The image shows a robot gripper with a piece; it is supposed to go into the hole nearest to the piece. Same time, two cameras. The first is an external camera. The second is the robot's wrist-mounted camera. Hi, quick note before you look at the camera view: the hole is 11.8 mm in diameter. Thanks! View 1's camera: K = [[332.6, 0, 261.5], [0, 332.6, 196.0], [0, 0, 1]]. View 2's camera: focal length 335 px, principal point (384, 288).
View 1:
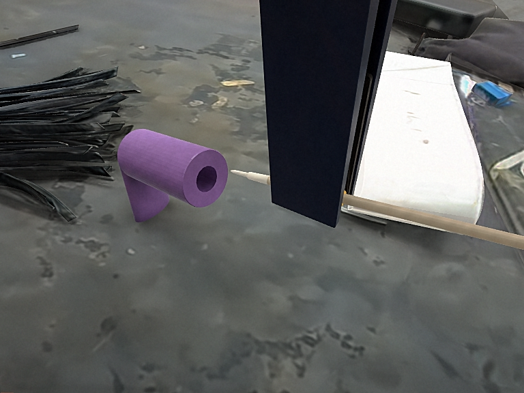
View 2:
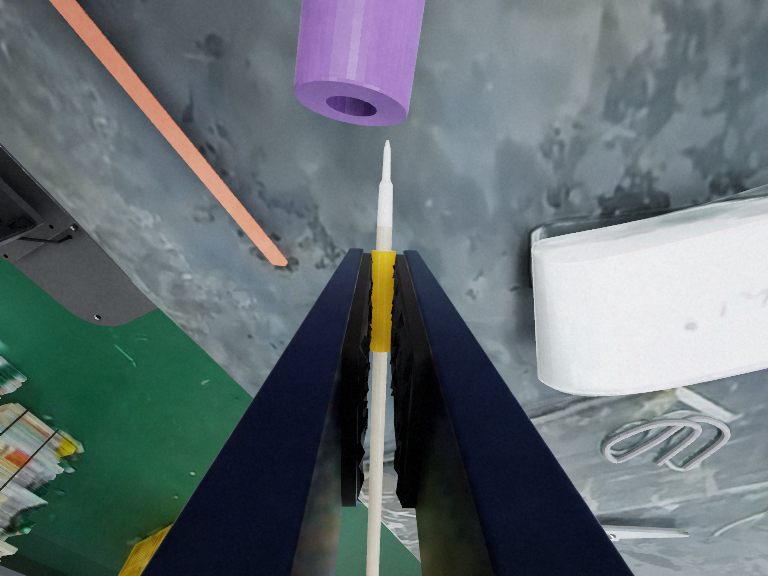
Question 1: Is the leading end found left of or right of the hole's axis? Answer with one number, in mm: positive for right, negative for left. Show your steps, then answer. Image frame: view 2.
Leading end at (387, 140), hole at (351, 106)
Gap along the axis ≈ 6.0 mm
Pushed straight in, it lands at (391, 113)
Its miss has a component of 40.4 px right
Scale that way ≈ 4.32 px/mm
Offset = 40.4 / 4.32 = 9.4 mm
Answer: 9.4
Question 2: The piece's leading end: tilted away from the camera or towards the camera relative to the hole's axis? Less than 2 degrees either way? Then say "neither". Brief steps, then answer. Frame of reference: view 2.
Leading end at (387, 140)
50 mm back along its center line: (380, 341)
If it were straight, that would be at (358, 340)
The difference has a component of 0.6 px away from the camera
At about 1.29 px/mm, that's 0.6 / 1.29 = 0.5 mm
Its back end leans asin(0.5 / 50) = 1° that way, so its leading end points towards the camera
Answer: neither
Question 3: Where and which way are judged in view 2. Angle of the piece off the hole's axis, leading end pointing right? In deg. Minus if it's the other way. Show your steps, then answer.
Leading end at (387, 140)
50 mm back along its center line: (380, 341)
If it were straight, that would be at (358, 340)
The difference has a component of 21.9 px right
At about 3.79 px/mm, that's 21.9 / 3.79 = 5.8 mm
Its back end leans asin(5.8 / 50) = 7° that way, so its leading end points left
Answer: -7
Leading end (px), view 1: (230, 170)
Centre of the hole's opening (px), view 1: (206, 179)
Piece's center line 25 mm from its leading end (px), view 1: (279, 182)
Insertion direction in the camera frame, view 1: [-0.77, -0.29, 0.57]
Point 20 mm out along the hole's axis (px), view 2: (340, 194)
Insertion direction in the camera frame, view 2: [0.15, -0.97, -0.17]
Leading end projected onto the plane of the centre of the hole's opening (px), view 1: (221, 167)
